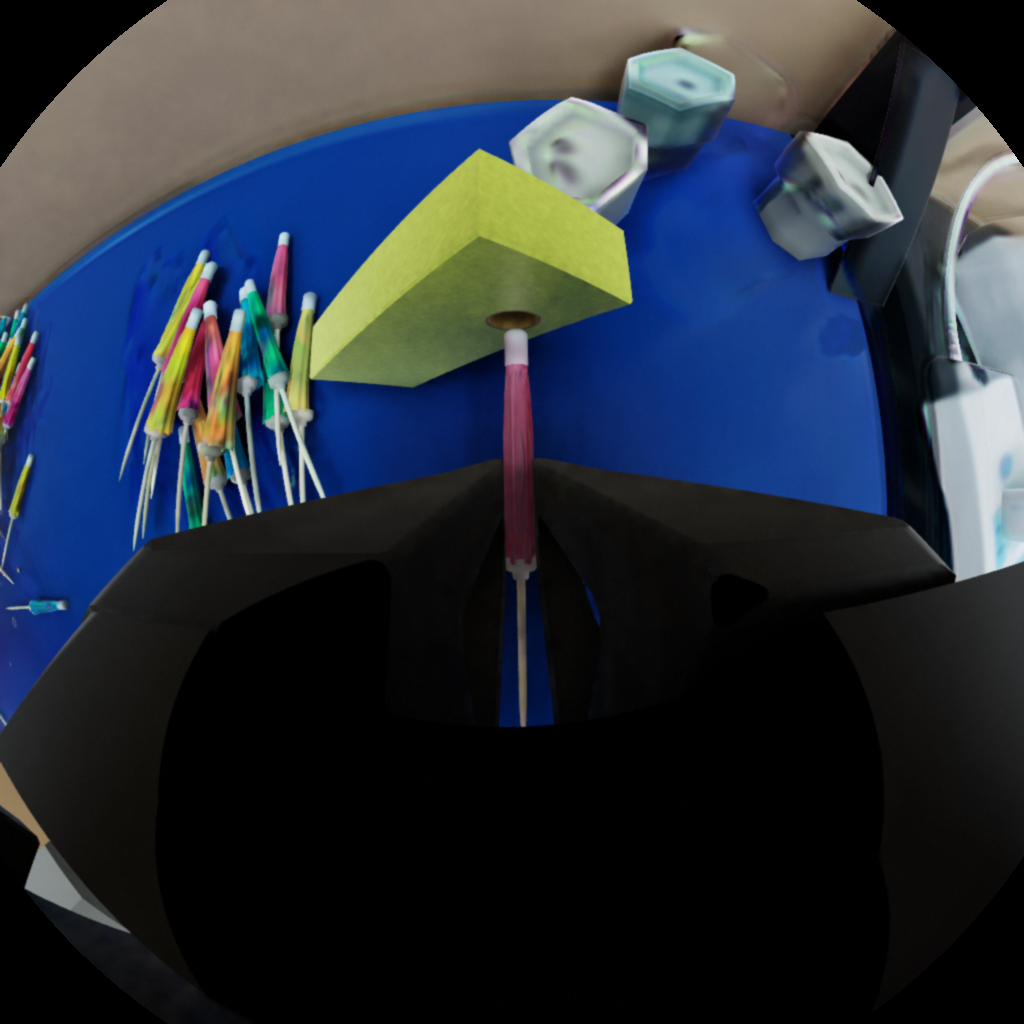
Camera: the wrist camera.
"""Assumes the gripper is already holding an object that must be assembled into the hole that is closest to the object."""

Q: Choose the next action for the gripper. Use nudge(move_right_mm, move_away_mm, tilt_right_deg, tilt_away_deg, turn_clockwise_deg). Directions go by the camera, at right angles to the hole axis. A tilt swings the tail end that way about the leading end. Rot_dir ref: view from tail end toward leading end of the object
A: nudge(-0.5, -1.7, 0, -5, 0)
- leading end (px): (515, 329)
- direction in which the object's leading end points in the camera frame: [-0.02, -0.99, -0.16]
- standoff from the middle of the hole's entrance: 1.6 mm
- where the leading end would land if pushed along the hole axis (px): (515, 323)
